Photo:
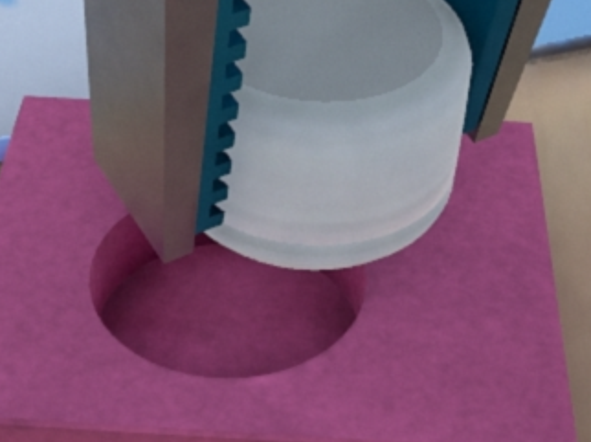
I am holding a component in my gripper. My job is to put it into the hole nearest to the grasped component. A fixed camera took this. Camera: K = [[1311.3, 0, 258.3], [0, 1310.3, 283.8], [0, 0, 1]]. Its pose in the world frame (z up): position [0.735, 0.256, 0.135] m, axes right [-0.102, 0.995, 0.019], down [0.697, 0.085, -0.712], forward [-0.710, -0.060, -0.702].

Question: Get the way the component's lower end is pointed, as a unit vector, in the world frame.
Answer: [-0.01, 0.00, -1.00]

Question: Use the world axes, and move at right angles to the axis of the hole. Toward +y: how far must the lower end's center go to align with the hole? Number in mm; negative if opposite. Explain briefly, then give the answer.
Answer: Move to the right ≈ -9.5 mm, along [-0.08, 1.00, 0.00]
Move further from the camera ≈ 1.1 mm, along [-1.00, -0.08, 0.00]
y: -9.5 × 1.0 + 1.1 × -0.08 = -9.6 mm
So: -9.6

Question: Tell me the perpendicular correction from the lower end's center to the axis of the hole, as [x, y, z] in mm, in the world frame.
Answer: [-0.3, -9.6, 0.0]

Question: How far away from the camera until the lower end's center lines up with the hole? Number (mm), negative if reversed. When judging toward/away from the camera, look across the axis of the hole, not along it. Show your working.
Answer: Lower end at (309, 183), hole at (228, 274)
Gap along the axis ≈ 16.3 mm
Pushed straight in, it lands at (303, 282)
Its miss has a component of 5.8 px nearer to the camera
Scale that way ≈ 5.53 px/mm
Offset = 5.8 / 5.53 = 1.0 mm
So: 1.0

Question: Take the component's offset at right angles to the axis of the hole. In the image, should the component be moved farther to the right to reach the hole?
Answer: No

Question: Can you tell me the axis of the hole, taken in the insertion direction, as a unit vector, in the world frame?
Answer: [0.00, 0.00, -1.00]
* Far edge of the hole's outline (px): (233, 184)
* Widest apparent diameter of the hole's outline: 278 px
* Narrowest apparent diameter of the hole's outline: 193 px
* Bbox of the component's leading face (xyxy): [173, 100, 444, 278]
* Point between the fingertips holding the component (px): (302, 139)
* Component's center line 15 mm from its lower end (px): (316, 78)
